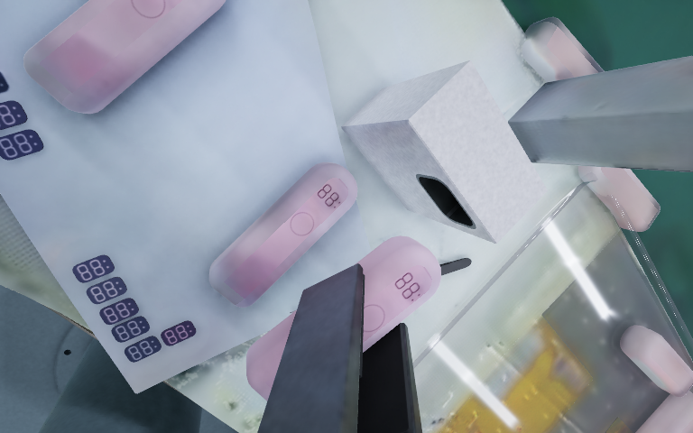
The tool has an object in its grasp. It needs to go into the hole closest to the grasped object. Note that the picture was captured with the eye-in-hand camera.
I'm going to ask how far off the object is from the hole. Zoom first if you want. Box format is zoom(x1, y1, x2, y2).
zoom(90, 23, 500, 433)
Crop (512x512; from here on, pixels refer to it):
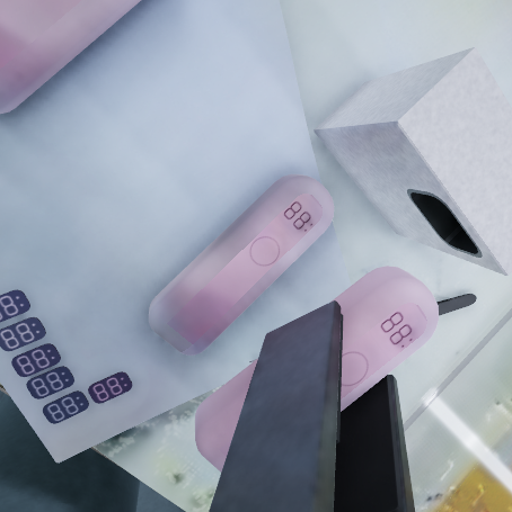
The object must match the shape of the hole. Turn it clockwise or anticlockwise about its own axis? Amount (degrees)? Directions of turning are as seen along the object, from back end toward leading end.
Anticlockwise, 1 deg
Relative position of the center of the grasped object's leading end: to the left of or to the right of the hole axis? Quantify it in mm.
Right, 11.2 mm
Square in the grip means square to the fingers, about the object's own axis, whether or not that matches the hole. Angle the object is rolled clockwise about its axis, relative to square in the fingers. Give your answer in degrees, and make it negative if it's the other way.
0
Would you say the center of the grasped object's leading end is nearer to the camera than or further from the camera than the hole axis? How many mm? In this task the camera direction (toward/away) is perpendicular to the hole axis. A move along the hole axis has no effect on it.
Nearer, 1.4 mm
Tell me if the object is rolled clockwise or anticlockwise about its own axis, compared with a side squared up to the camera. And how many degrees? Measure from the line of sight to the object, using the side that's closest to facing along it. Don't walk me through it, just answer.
Clockwise, 34 deg
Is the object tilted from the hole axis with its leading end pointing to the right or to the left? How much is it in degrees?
Right, 7 deg
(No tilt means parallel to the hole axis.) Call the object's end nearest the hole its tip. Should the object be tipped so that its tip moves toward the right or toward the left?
Its tip should move toward the left.
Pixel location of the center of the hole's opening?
(443, 223)
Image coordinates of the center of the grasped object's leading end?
(422, 286)
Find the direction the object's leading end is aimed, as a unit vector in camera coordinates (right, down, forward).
[0.79, -0.61, 0.07]
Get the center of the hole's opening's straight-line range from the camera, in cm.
18.1 cm
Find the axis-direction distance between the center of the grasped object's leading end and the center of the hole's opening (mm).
23.7 mm
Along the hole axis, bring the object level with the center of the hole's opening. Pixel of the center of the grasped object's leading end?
(466, 242)
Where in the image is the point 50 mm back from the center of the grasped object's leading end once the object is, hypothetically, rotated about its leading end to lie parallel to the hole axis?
(327, 383)
